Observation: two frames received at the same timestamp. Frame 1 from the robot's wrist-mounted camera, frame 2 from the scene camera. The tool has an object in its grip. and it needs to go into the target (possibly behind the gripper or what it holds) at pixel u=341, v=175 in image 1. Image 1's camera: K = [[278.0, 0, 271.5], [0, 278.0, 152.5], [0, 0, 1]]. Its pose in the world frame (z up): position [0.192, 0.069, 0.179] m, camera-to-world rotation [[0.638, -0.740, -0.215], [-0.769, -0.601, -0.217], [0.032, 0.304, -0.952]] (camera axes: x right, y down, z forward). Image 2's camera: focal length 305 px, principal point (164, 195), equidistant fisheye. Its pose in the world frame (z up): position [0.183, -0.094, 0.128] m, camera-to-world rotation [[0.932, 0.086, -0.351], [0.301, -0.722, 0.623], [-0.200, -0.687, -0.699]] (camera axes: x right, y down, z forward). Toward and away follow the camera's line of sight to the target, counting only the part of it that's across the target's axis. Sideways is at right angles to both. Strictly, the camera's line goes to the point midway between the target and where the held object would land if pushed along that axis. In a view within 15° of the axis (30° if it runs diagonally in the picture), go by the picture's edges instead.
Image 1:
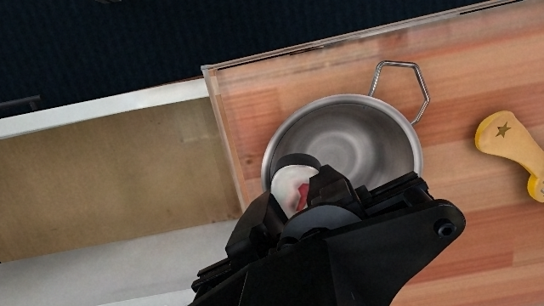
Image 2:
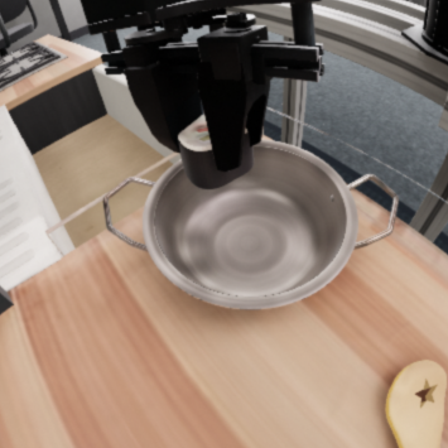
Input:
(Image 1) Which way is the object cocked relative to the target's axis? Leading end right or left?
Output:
right

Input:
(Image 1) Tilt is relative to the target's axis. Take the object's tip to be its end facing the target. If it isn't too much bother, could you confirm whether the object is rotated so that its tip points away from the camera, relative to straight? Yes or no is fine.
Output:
Yes

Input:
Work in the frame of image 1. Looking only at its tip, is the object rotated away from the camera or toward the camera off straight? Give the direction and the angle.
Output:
Away from the camera, 4°

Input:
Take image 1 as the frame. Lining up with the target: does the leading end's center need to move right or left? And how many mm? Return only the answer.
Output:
22.7 mm right
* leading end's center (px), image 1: (299, 180)
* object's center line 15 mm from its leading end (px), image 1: (299, 191)
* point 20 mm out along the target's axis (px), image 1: (351, 190)
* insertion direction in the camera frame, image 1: [-0.03, -0.30, 0.95]
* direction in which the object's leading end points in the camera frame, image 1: [0.09, -0.28, 0.95]
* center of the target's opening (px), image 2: (250, 204)
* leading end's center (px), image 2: (219, 167)
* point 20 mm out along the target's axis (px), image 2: (250, 169)
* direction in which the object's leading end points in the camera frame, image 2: [0.23, 0.76, 0.60]
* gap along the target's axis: 3.3 mm
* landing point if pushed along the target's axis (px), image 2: (220, 172)
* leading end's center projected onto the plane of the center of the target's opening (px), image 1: (299, 178)
